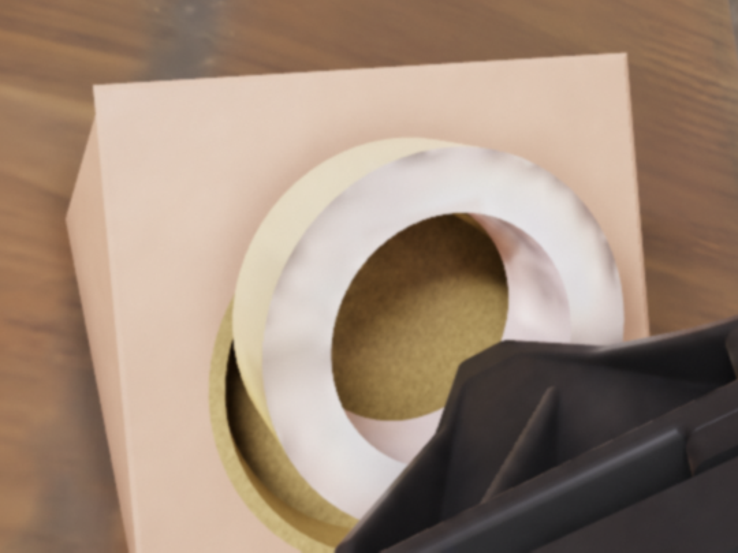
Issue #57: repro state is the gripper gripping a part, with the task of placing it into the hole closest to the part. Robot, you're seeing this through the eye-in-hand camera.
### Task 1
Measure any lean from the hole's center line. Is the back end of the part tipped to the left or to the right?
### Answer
right
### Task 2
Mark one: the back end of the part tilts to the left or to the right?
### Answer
right
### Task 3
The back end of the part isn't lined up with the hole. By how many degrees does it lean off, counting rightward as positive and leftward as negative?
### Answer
+7°
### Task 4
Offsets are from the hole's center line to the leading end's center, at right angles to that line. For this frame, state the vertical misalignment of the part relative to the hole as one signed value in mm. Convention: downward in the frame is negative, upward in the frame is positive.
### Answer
+16 mm
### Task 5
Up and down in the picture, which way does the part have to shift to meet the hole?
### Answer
Down
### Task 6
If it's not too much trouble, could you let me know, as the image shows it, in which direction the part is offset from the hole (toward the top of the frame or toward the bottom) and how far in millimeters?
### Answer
Toward the top of the frame, 16 mm
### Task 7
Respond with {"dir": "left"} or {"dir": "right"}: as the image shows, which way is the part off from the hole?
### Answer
{"dir": "left"}
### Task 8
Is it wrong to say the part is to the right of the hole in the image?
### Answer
Yes
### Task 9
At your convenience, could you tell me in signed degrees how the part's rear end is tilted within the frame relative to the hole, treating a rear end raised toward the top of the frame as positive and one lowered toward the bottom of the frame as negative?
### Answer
-5°
